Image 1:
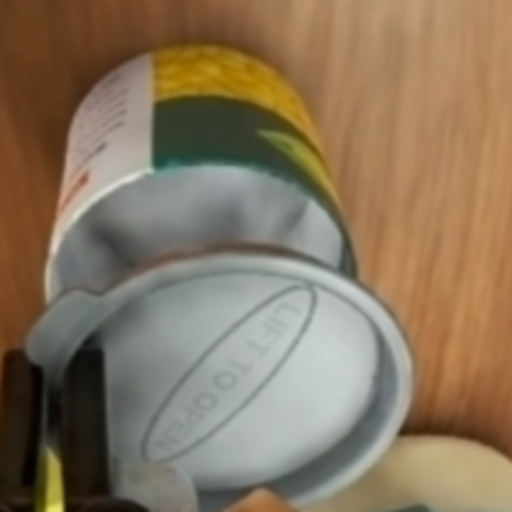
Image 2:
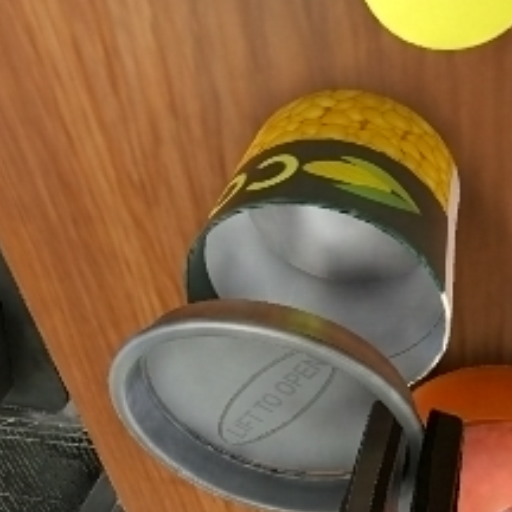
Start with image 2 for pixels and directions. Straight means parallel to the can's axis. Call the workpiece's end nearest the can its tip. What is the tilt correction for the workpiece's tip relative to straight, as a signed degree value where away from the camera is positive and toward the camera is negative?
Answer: +6°
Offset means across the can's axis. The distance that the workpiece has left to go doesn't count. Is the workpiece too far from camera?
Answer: Yes
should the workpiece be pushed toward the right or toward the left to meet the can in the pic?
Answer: toward the right
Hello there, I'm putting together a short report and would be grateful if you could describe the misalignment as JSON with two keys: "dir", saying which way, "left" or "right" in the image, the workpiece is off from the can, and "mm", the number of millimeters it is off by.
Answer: {"dir": "left", "mm": 2.5}
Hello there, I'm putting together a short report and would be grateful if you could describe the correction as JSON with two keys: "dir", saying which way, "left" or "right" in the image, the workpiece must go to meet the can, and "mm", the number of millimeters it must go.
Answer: {"dir": "right", "mm": 2.5}
